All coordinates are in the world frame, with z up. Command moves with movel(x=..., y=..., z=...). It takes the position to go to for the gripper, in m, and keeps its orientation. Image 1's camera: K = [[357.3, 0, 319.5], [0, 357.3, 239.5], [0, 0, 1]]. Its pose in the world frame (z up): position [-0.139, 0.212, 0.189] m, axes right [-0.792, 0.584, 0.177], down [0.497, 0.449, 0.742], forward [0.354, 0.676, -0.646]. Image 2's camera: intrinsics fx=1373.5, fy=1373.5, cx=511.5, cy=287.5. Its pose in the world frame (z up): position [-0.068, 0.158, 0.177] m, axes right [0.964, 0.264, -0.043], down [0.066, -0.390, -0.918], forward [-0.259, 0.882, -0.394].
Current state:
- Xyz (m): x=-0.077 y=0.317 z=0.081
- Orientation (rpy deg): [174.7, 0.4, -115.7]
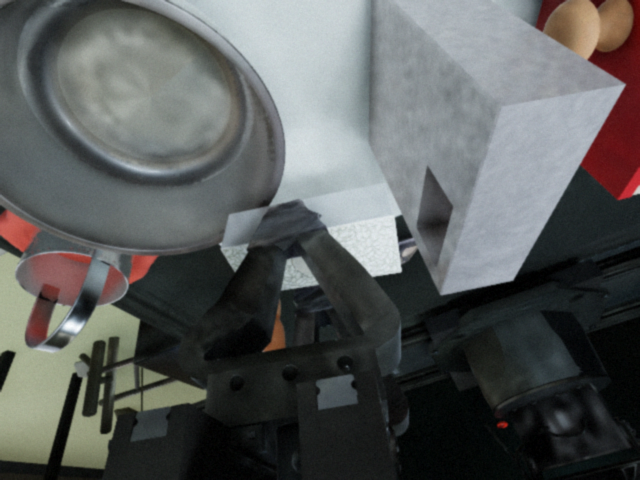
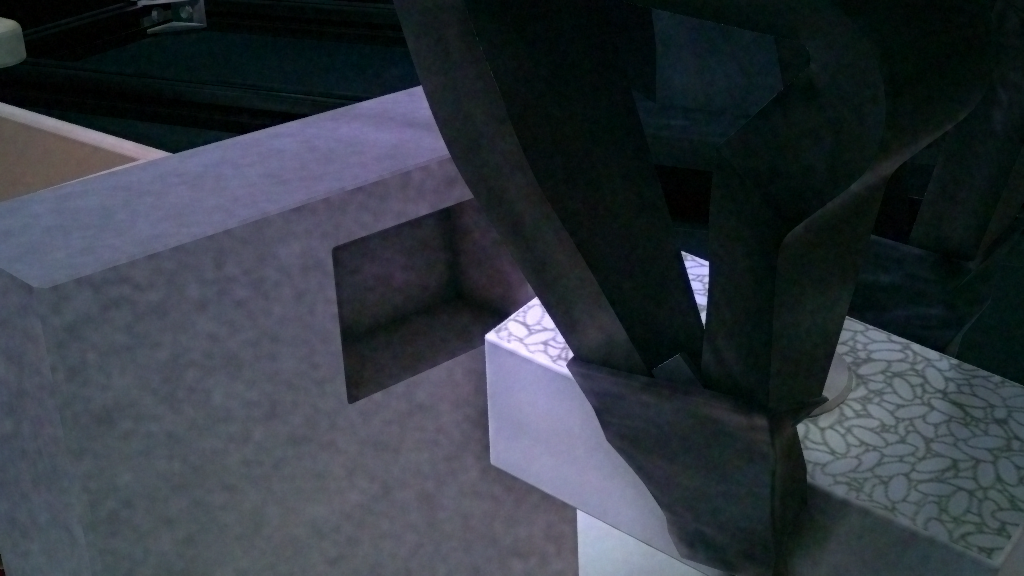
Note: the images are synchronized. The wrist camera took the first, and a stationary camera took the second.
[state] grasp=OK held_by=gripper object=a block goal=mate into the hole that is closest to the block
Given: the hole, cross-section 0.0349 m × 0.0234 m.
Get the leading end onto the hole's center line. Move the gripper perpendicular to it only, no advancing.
movel(x=-0.083, y=0.306, z=0.090)

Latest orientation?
[174.7, 0.4, -115.7]

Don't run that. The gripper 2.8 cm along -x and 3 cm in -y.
movel(x=-0.105, y=0.287, z=0.081)
